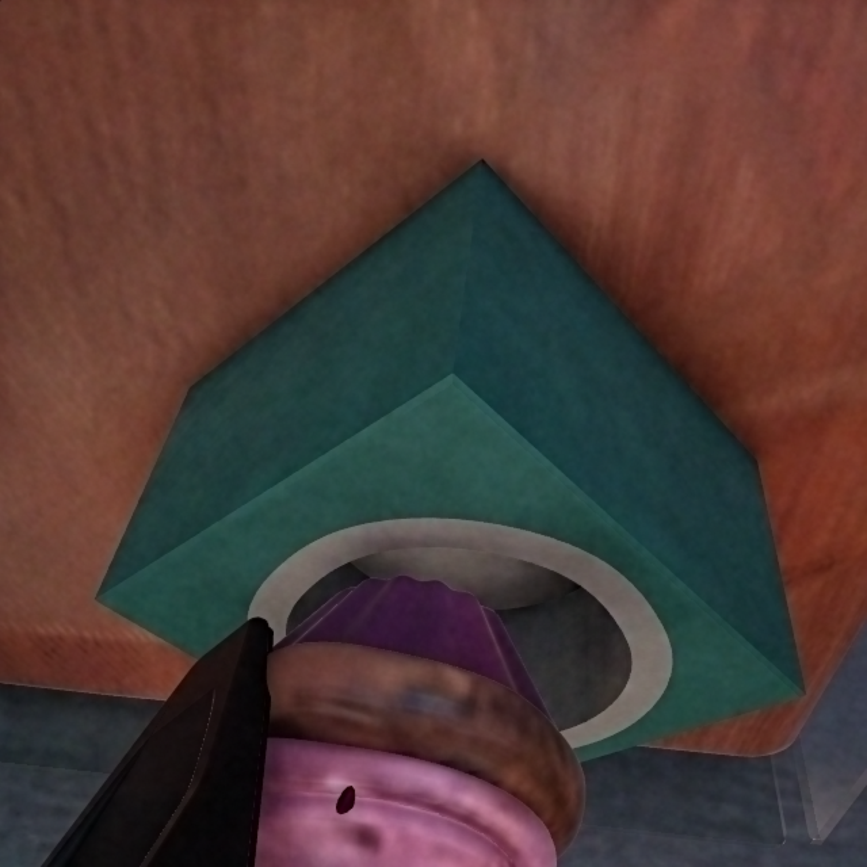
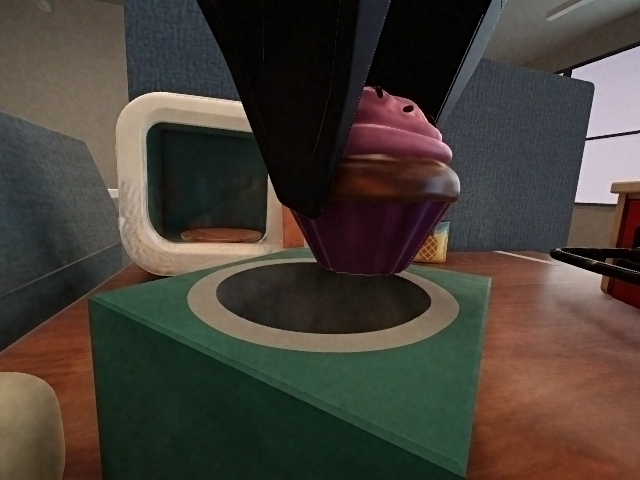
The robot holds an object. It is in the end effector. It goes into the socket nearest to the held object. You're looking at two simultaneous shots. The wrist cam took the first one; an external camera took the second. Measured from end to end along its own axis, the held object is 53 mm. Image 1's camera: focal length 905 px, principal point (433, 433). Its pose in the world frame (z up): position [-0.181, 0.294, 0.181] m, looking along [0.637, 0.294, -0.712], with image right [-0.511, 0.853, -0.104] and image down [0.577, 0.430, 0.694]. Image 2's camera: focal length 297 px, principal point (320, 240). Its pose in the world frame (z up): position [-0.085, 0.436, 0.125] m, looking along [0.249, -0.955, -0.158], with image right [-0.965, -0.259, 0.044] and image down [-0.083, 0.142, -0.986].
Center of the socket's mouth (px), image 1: (457, 657)
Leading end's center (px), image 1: (419, 624)
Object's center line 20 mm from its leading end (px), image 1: (394, 747)
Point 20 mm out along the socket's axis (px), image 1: (446, 772)
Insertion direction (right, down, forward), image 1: [0.10, -0.69, 0.71]
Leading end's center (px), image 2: (361, 266)
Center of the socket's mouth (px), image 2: (323, 286)
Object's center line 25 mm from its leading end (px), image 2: (365, 185)
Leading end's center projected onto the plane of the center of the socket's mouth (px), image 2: (361, 278)
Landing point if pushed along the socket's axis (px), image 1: (421, 604)

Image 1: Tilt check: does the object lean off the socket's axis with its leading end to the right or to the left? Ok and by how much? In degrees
3° right

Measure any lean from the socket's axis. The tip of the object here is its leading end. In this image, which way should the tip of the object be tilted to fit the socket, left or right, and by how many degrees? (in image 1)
Left, 3 degrees

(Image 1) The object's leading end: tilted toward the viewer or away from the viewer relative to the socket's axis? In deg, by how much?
0°

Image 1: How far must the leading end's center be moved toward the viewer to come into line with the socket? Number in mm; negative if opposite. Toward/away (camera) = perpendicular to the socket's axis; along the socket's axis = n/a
-13.6

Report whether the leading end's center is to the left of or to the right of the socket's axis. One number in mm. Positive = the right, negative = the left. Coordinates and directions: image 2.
10.9

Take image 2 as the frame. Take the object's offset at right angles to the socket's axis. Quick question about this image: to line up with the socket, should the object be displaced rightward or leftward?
It should be displaced leftward.
